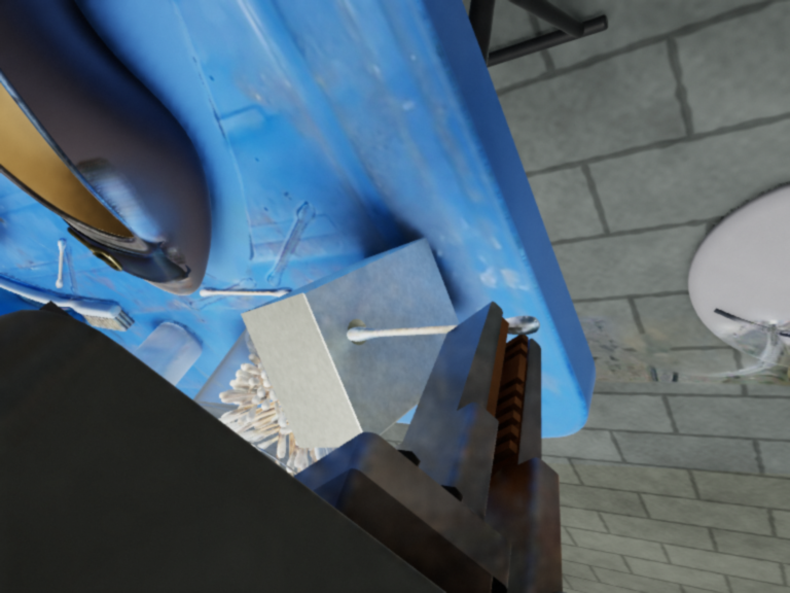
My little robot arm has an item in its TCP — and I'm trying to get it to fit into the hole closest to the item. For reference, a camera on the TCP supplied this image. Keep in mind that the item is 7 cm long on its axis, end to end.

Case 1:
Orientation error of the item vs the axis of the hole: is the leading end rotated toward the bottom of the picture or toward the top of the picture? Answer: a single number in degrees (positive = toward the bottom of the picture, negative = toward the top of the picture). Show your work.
Leading end at (349, 334)
50 mm back along its center line: (469, 328)
If it were straight, that would be at (472, 306)
The difference has a component of 20.7 px toward the bottom of the picture
At about 3.81 px/mm, that's 20.7 / 3.81 = 5.4 mm
Its tail end leans asin(5.4 / 50) = 6° that way, so its leading end points toward the top of the picture
Answer: -6
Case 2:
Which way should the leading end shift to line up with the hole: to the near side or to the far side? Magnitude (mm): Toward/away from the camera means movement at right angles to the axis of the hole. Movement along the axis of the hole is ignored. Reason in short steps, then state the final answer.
Leading end at (349, 334), hole at (357, 331)
Gap along the axis ≈ 1.3 mm
Pushed straight in, it lands at (346, 335)
Its miss has a component of 11.5 px to the near side
Scale that way ≈ 2.24 px/mm
Offset = 11.5 / 2.24 = 5.1 mm
Answer: Far side, 5.1 mm
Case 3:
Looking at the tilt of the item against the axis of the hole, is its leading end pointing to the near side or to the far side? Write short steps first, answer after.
Leading end at (349, 334)
50 mm back along its center line: (469, 328)
If it were straight, that would be at (472, 306)
The difference has a component of 7.1 px to the near side
At about 2.22 px/mm, that's 7.1 / 2.22 = 3.2 mm
Its tail end leans asin(3.2 / 50) = 4° that way, so its leading end points to the far side
Answer: Far side
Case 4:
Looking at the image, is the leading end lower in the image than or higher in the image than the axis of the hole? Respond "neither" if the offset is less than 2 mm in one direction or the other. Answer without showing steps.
neither
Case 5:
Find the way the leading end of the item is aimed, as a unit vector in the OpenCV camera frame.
[-0.69, 0.08, 0.72]
